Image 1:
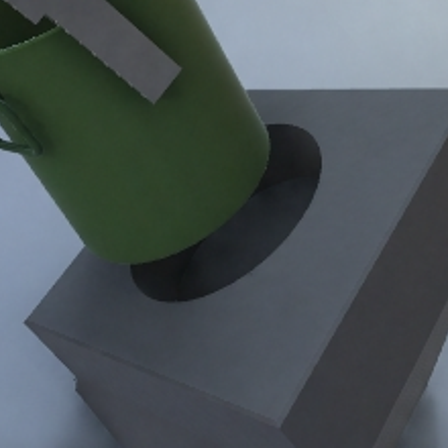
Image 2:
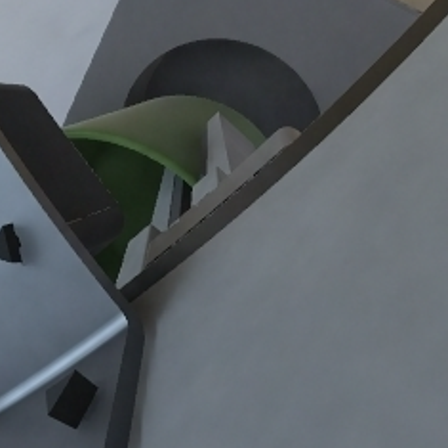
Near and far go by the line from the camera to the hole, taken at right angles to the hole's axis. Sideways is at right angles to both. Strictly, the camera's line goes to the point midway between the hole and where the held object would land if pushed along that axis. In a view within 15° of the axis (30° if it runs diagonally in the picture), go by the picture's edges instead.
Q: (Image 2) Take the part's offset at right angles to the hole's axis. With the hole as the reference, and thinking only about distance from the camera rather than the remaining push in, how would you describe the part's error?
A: Further from the camera than the target
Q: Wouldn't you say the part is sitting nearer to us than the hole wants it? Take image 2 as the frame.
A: No
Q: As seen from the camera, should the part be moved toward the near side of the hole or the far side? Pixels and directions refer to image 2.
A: near
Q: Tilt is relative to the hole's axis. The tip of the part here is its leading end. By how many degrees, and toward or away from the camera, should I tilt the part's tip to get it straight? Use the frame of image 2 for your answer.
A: 7.0 degrees, toward the camera.
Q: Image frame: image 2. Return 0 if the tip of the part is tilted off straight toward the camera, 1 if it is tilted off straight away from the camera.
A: 1
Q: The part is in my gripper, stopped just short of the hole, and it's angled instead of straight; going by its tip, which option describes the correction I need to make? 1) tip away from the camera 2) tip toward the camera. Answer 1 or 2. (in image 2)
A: 2
